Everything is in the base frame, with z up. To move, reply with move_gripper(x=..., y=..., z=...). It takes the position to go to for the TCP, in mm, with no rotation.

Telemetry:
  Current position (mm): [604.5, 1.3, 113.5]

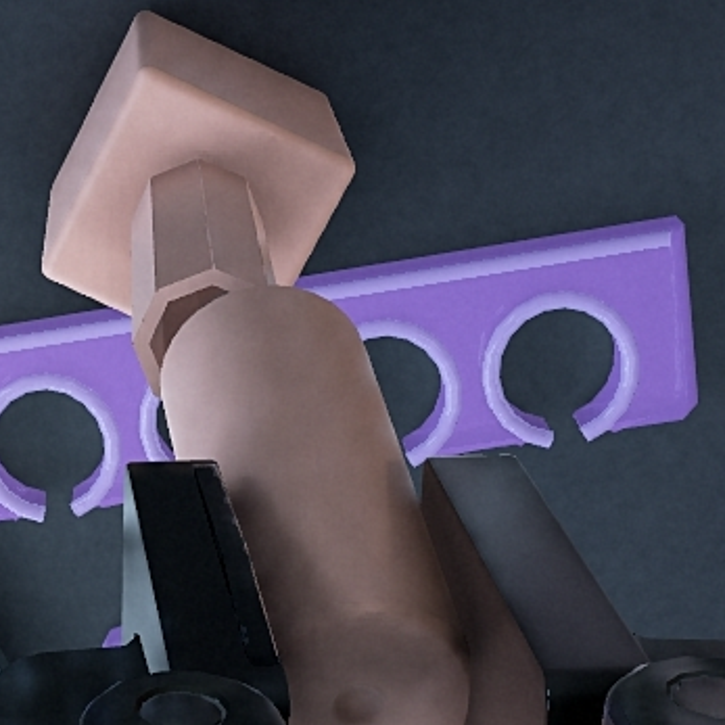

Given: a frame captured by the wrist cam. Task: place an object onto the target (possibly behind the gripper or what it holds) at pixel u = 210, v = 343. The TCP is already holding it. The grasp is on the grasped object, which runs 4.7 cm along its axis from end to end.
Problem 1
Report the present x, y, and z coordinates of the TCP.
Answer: [604.5, 1.3, 113.5]
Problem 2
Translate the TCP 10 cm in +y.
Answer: move_gripper(x=604.5, y=101.3, z=113.5)
